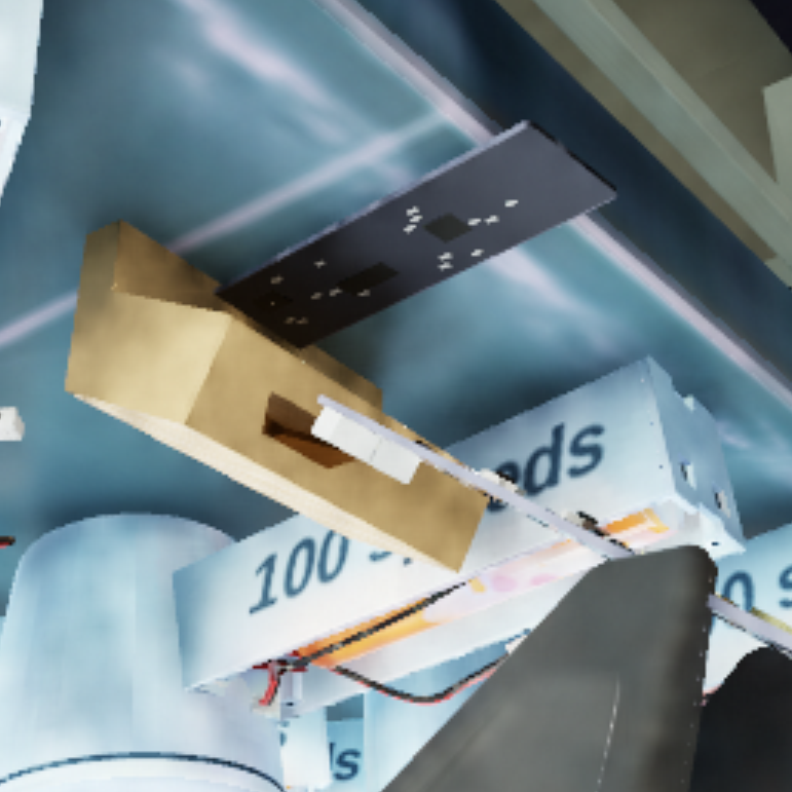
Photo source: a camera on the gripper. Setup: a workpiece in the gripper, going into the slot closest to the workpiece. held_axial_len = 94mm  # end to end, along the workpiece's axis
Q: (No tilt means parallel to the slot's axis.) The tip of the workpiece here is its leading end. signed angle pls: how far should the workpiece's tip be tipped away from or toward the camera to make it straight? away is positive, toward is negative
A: -17°

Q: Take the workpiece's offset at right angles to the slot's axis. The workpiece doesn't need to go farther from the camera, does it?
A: Yes, it does.

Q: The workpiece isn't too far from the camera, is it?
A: No, it isn't.

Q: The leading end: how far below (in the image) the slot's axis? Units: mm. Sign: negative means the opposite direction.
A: -1.3

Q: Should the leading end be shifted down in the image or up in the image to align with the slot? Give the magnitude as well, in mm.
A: 1.3 mm down

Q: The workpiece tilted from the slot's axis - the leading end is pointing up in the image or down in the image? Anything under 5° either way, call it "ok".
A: Up

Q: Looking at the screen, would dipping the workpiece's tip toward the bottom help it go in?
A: Yes

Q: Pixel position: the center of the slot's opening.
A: [314, 438]

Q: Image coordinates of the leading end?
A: [369, 442]

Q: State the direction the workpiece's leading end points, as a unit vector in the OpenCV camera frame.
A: [-0.49, -0.20, 0.85]

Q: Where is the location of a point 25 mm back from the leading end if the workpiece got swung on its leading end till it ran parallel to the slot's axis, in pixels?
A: [519, 482]

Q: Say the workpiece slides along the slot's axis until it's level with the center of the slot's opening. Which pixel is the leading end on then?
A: [309, 427]
